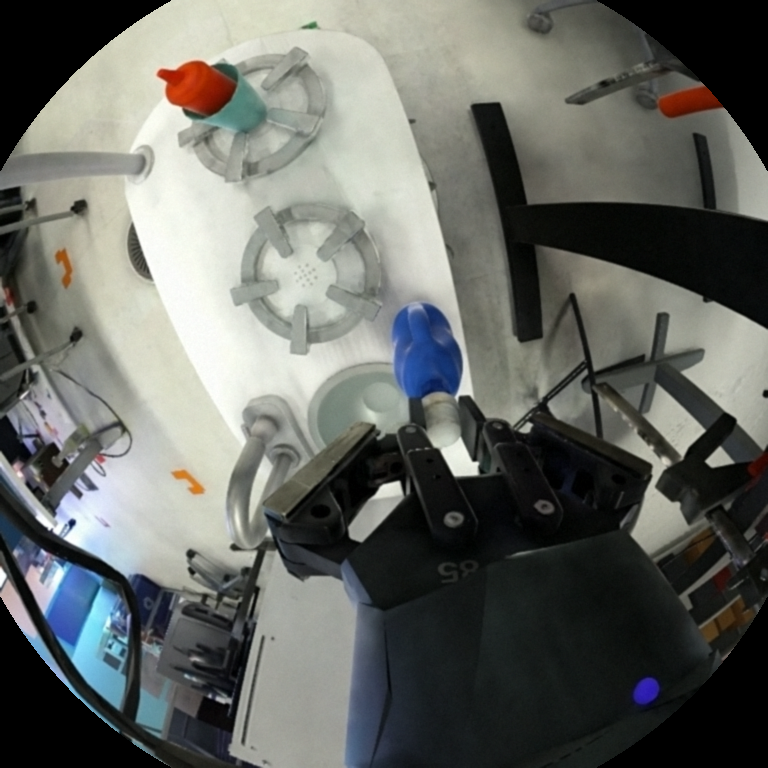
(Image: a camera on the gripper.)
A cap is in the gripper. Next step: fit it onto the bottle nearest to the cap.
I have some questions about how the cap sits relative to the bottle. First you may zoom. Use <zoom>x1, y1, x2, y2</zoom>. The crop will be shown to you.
<zoom>370, 350, 470, 450</zoom>
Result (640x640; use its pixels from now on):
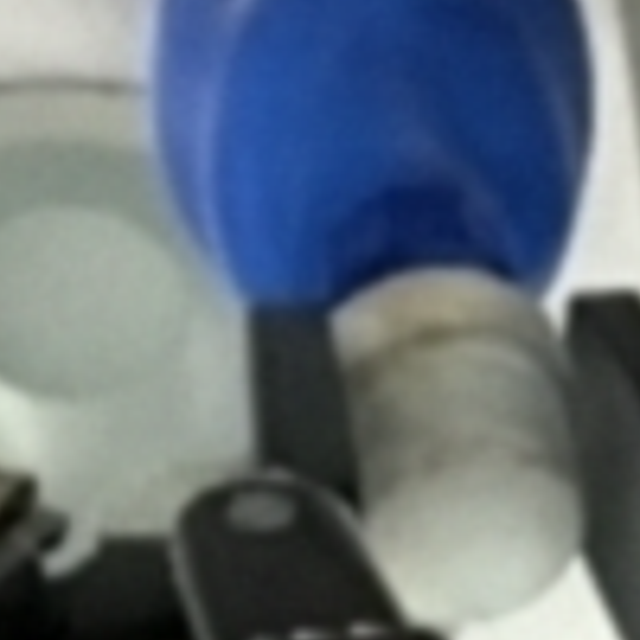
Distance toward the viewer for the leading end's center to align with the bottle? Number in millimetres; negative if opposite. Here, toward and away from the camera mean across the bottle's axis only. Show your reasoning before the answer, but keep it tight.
Leading end at [434, 379], bottle at [420, 310]
Gap along the axis ≈ 15.0 mm
Pushed straight on, it lands at [415, 292]
Its miss has a component of 18.5 px toward the viewer
Scale that way ≈ 8.43 px/mm
Offset = 18.5 / 8.43 = 2.2 mm
Final answer: -2.2
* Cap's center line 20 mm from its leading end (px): [465, 515]
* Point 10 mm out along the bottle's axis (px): [433, 367]
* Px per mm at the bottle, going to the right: 10.1
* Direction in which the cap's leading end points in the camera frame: [0.01, -0.50, 0.87]
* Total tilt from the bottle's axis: 1°
